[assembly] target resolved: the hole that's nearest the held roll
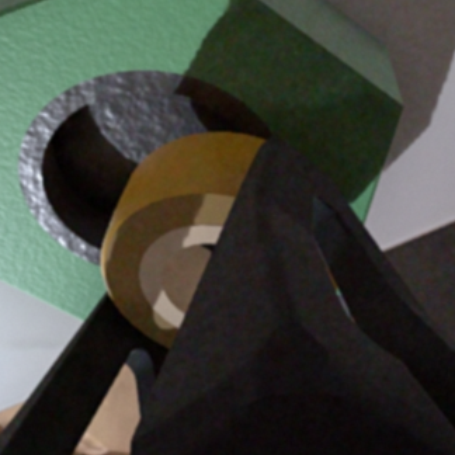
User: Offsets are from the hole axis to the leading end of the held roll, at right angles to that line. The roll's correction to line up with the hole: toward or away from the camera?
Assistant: Toward

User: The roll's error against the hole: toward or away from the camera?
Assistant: Away
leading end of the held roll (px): (230, 219)
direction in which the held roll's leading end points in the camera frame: [0.14, -0.54, 0.83]
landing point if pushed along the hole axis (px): (231, 200)
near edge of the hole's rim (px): (156, 91)
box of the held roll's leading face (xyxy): [124, 128, 339, 297]

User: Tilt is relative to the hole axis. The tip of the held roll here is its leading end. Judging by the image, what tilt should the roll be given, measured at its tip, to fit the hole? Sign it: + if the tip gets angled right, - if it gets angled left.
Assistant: -8°

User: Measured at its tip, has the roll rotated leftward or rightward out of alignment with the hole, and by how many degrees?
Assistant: Rightward, 8°
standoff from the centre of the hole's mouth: 6 mm
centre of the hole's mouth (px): (152, 184)

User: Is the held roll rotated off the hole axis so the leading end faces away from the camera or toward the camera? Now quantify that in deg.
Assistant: away, 2 degrees

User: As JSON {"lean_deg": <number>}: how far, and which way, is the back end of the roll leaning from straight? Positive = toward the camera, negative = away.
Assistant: {"lean_deg": 2}
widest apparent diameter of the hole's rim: 224 px
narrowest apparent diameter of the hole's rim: 171 px
